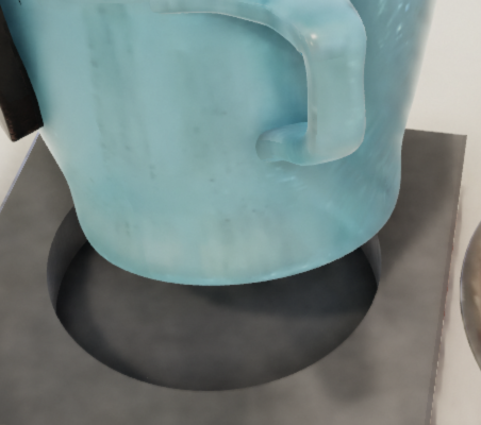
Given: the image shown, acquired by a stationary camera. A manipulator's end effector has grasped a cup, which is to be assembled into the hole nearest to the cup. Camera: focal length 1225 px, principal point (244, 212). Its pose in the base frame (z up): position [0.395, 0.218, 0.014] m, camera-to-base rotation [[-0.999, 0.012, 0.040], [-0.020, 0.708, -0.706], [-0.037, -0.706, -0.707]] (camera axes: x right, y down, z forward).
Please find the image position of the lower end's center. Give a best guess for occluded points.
(241, 210)
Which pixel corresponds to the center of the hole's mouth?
(213, 256)
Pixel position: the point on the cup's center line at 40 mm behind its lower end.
(219, 36)
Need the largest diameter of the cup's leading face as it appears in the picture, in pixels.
307 px
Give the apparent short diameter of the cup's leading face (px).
143 px
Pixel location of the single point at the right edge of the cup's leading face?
(393, 192)
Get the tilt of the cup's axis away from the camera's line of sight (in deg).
63°
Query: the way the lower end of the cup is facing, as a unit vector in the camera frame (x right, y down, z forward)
[0.11, 0.88, 0.46]
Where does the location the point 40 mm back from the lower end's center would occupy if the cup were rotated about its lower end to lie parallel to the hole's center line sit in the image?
(232, 64)
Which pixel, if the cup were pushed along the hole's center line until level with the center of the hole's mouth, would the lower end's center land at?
(242, 239)
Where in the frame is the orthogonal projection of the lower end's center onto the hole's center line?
(211, 227)
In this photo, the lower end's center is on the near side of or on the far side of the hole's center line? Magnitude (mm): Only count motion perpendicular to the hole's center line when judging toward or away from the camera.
Far side, 4.5 mm
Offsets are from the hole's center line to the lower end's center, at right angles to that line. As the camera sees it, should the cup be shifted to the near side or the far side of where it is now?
the near side
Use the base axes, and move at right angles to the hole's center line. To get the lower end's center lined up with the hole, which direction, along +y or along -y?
+y
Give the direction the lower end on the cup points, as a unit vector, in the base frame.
[-0.08, 0.29, -0.95]
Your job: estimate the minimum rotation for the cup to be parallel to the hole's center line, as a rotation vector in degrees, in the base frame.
[-17, -5, 0]
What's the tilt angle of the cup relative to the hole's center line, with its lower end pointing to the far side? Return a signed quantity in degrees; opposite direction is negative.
-17
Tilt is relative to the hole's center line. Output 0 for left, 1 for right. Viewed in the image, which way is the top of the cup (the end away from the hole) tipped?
0
